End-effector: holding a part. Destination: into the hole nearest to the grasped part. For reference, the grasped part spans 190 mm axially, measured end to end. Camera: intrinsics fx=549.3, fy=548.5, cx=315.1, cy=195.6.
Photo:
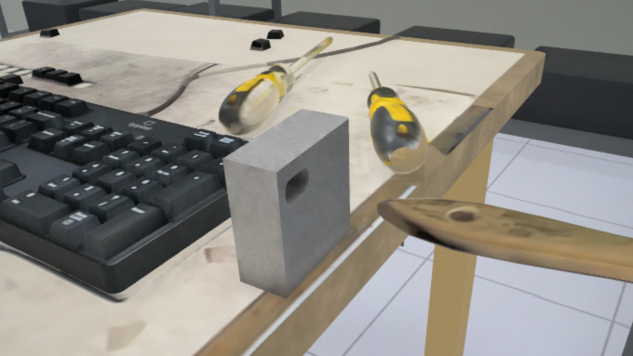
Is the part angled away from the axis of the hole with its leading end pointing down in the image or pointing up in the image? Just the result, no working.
Down

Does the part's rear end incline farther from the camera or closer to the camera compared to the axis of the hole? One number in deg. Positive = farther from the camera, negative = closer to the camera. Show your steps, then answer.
If it were straight, the part would be seen about 69° from end-on
It's seen about 57° from end-on
Its rear end leans 69 - 57 = 12° closer to the camera, so its leading end points farther from the camera
Answer: -12

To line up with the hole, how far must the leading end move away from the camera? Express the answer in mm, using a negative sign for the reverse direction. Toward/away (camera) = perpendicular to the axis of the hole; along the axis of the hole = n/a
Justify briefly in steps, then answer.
Leading end at (379, 207), hole at (297, 185)
Gap along the axis ≈ 34.7 mm
Pushed straight in, it lands at (297, 186)
Its miss has a component of 0.6 px farther from the camera
Scale that way ≈ 1.28 px/mm
Offset = 0.6 / 1.28 = 0.5 mm
Answer: -0.5
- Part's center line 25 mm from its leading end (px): (442, 219)
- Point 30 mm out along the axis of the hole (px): (367, 203)
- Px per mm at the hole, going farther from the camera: 1.3
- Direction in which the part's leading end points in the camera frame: [-0.76, -0.14, 0.63]
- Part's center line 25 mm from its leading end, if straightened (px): (446, 225)
